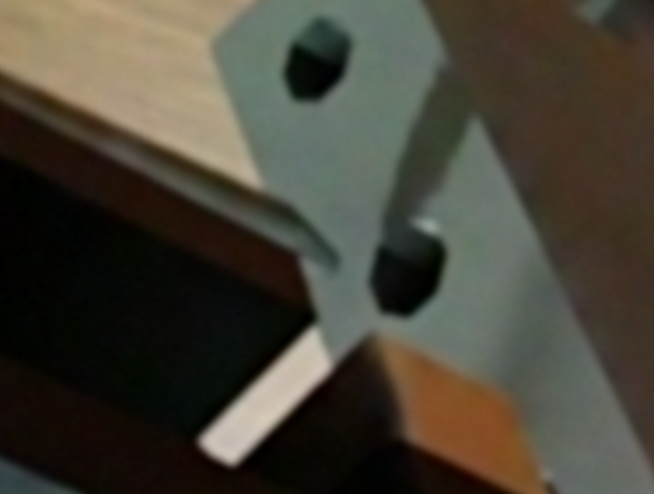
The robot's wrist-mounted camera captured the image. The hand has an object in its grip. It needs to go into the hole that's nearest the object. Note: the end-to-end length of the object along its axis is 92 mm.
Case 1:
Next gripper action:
Swing the object's back end 2.0° toward the top of the picture and 2.7° to the near side, pivoting on its leading end. Shift the object 2.8 mm toward the top of the picture and 4.1 mm to the near side. Then push it straight in.
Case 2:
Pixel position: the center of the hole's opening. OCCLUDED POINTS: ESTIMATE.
(407, 268)
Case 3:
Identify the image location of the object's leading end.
(332, 265)
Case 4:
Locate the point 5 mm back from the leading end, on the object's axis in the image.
(292, 246)
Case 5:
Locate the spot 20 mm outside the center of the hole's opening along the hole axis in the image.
(252, 188)
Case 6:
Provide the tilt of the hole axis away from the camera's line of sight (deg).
46.6°
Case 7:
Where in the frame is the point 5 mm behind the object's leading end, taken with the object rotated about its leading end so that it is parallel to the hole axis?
(294, 245)
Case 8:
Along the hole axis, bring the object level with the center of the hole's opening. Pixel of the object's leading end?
(365, 282)
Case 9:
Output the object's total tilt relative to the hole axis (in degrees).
3.4°
